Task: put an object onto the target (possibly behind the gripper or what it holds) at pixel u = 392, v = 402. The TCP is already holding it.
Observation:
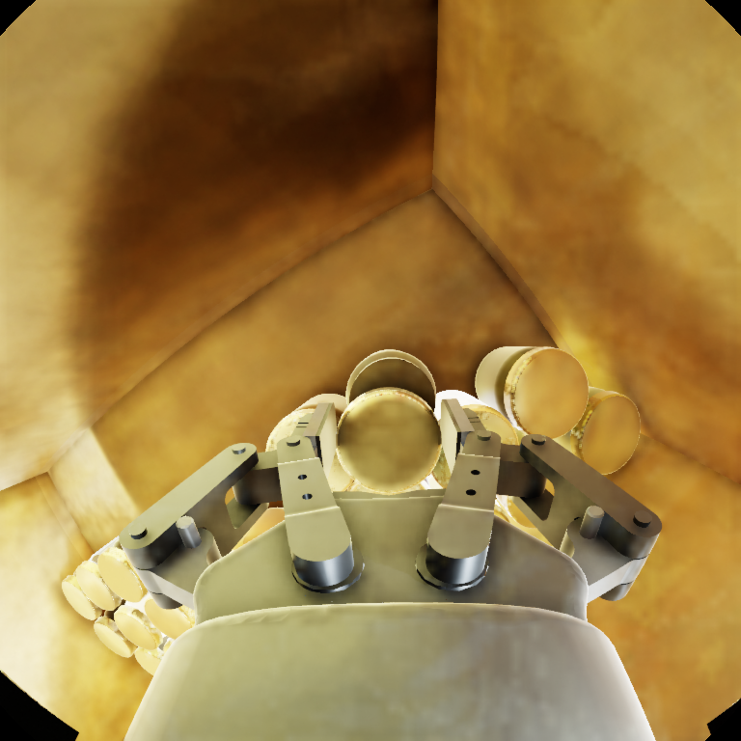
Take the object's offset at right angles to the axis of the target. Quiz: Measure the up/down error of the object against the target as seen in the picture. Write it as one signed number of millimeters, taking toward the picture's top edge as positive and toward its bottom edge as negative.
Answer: -17.3 mm

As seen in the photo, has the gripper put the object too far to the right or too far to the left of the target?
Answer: It has put it too far to the left.

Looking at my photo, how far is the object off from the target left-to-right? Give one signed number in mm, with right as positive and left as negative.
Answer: -1.8 mm
